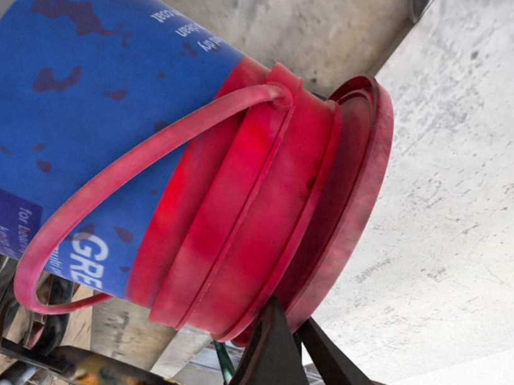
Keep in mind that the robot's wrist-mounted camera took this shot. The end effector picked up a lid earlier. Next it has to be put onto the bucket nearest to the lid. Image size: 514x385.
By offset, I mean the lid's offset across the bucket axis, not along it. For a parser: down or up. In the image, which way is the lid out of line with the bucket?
up
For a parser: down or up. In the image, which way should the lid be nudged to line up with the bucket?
down
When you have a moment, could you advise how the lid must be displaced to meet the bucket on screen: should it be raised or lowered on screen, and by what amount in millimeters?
Lowered, 15 mm
